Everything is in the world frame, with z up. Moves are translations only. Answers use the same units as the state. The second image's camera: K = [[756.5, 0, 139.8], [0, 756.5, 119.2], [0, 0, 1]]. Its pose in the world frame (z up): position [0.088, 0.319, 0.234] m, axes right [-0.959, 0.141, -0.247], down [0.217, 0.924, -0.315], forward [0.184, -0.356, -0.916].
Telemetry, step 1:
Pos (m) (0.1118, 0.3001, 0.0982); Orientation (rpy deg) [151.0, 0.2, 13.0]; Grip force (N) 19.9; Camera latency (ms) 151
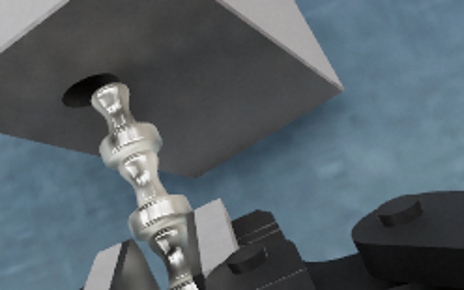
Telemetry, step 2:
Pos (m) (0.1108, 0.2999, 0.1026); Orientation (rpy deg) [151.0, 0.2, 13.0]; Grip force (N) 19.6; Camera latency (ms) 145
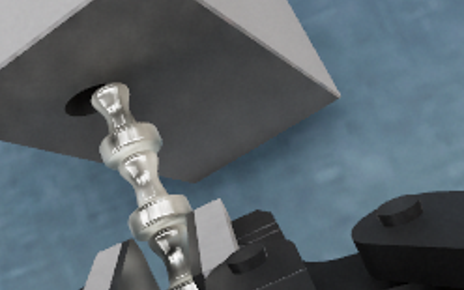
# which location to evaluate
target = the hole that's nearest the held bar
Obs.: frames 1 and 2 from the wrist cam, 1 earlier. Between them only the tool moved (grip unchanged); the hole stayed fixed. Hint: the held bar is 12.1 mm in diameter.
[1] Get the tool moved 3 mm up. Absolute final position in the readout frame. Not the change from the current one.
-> (0.1108, 0.2999, 0.1056)

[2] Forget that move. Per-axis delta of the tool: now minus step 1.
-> (-0.0010, -0.0002, 0.0044)

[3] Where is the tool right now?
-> (0.1108, 0.2999, 0.1026)
